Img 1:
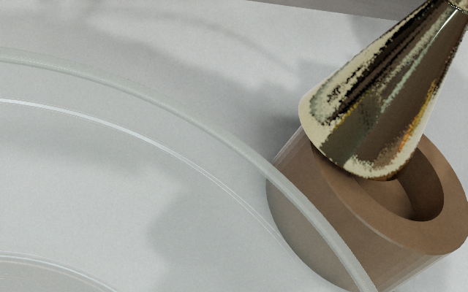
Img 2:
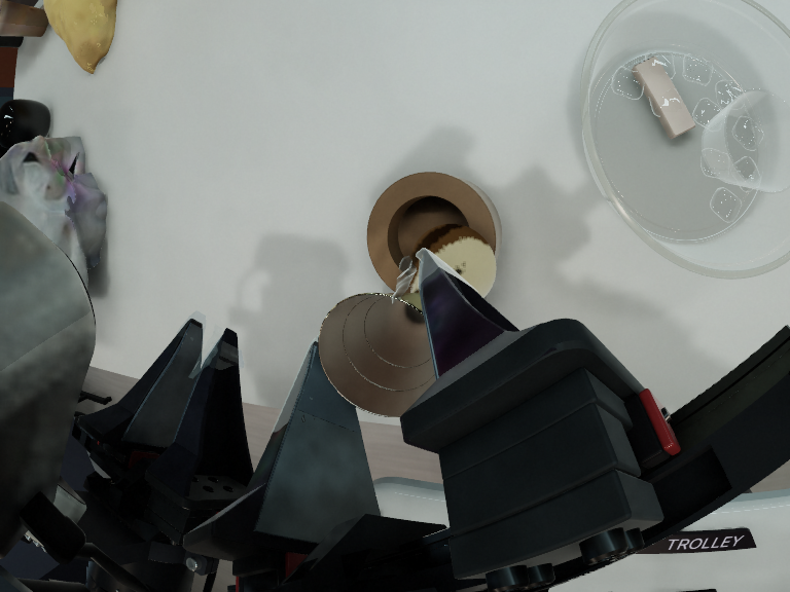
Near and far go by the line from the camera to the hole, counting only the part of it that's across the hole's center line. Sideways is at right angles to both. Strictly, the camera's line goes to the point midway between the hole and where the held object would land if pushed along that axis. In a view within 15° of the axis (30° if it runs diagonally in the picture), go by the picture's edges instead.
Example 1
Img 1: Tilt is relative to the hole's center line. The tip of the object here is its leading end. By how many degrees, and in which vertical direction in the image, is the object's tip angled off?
4.4° down
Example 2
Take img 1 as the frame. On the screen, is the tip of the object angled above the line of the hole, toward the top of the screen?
No
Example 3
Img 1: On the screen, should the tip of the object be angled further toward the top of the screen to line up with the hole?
Yes
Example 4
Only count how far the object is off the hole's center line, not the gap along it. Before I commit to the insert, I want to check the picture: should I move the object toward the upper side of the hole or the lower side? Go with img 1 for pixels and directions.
Move it toward the lower side in the picture.
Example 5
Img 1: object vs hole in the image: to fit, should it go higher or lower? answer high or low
low
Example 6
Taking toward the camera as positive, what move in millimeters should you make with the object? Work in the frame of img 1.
-6.1 mm
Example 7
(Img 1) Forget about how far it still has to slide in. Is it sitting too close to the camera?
Yes
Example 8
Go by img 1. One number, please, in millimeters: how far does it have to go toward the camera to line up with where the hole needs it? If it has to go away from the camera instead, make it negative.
-6.1 mm
